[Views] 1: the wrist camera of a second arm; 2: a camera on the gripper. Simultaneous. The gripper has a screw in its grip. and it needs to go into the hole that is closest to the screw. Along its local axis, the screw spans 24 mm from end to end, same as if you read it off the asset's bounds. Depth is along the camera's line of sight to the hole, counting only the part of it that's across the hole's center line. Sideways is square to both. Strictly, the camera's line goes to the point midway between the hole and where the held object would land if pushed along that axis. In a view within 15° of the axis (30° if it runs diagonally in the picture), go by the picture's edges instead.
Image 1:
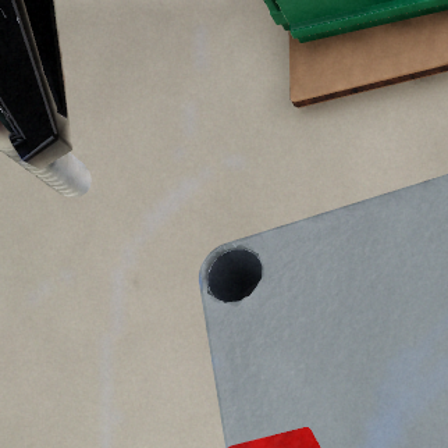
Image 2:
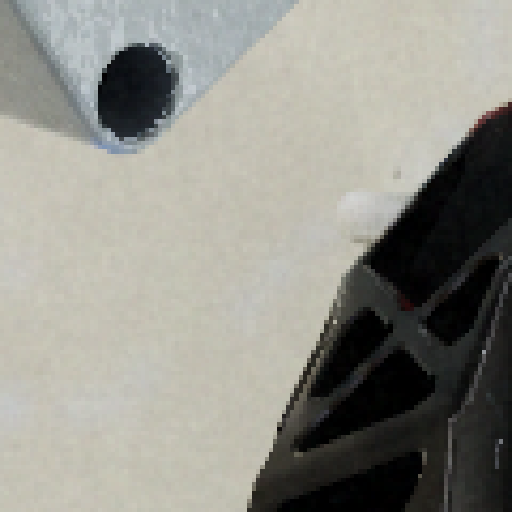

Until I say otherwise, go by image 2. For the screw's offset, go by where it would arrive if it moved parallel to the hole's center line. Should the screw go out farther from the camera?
No
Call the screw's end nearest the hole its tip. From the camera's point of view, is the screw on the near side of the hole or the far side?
The far side.
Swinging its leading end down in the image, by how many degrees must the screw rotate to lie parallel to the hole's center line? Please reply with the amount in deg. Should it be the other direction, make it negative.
-12
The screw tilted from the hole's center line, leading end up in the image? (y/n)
No
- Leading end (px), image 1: (76, 182)
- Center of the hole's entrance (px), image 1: (233, 273)
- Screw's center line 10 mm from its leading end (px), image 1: (16, 135)
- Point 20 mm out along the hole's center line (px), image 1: (140, 186)
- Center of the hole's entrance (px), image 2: (137, 92)
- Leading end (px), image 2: (348, 216)
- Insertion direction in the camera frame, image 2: [-0.72, -0.24, 0.65]
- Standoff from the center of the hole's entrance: 22.8 mm
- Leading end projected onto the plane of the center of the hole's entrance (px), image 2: (160, 146)
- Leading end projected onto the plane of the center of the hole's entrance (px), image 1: (194, 282)
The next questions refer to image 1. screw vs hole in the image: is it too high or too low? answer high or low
low
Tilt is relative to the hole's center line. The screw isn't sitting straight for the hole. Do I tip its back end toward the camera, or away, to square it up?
Away
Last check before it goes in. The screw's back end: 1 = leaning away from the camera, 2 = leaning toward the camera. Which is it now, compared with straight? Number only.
2
